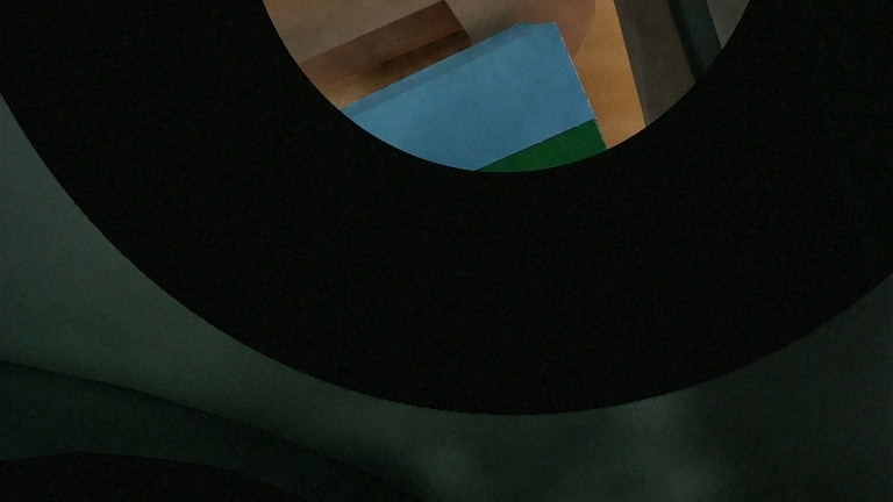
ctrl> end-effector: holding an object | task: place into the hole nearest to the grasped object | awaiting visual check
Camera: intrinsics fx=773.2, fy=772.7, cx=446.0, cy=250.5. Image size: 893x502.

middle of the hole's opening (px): (312, 106)
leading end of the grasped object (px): (409, 120)
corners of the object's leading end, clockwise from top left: (237, 155), (535, 12), (568, 88), (311, 204)
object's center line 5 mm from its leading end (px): (415, 142)
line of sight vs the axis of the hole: 65.0°
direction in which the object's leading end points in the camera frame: [-0.27, -0.89, 0.38]
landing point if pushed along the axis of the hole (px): (399, 89)

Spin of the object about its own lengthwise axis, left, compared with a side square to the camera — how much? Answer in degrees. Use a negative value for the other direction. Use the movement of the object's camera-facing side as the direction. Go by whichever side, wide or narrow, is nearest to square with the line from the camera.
13.9

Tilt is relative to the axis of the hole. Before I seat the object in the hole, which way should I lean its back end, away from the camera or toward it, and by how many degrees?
Away from the camera, by 9.8 degrees.

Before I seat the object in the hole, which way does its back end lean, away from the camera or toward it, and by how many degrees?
Toward the camera, by 9.8 degrees.

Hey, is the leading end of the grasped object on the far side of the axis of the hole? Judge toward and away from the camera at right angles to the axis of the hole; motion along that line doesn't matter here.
yes
